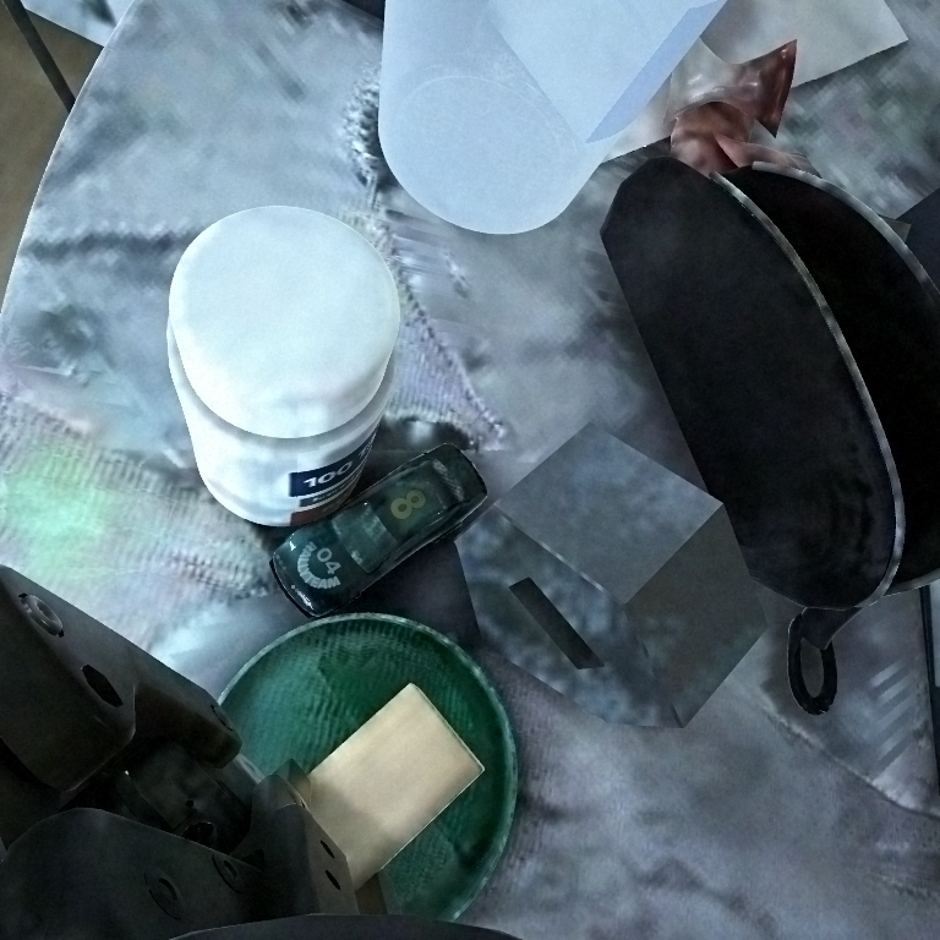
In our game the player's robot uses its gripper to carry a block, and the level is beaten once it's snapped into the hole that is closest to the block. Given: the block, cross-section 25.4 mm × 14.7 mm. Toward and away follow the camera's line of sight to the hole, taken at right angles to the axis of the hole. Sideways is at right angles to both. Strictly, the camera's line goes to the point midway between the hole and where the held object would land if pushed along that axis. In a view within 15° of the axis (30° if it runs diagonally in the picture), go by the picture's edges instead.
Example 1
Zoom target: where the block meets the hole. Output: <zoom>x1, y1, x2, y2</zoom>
<zoom>190, 460, 670, 940</zoom>
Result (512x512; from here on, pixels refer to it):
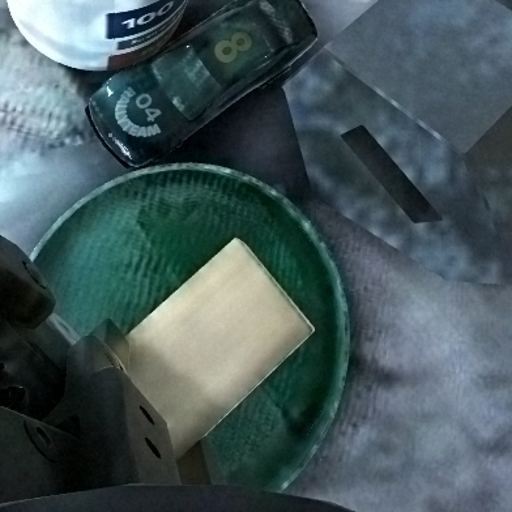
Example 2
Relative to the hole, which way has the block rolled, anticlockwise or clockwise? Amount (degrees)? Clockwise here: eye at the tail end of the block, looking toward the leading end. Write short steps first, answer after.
Across its leading end, its midline runs from (240, 239) to (314, 330)
Matched to the hole, that would run from (239, 239) to (314, 328)
So it's rolled about 15° anticlockwise
=> 15 degrees anticlockwise
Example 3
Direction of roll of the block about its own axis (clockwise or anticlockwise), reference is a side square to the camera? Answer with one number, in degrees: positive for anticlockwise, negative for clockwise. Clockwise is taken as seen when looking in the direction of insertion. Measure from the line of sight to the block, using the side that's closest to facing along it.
5
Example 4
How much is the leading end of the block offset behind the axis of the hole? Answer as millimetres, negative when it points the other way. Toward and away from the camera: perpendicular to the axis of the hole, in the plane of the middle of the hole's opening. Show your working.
Leading end at (276, 283), hole at (389, 175)
Gap along the axis ≈ 32.9 mm
Pushed straight in, it lands at (377, 184)
Its miss has a component of 14.9 px away from the viewer
Scale that way ≈ 1.42 px/mm
Offset = 14.9 / 1.42 = 10.5 mm
=> 10.5
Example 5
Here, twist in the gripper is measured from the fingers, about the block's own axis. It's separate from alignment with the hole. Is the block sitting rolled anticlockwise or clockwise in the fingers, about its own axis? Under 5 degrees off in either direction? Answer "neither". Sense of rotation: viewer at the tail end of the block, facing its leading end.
anticlockwise
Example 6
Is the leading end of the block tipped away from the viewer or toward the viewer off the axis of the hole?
toward
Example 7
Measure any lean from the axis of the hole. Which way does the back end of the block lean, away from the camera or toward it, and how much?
Away from the camera, 11 degrees.
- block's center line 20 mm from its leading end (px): (207, 348)
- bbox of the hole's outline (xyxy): [339, 124, 444, 223]
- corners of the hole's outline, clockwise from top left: (339, 135), (362, 124), (444, 220), (414, 223)
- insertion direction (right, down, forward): [0.72, -0.58, 0.39]
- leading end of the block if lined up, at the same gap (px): (283, 279)
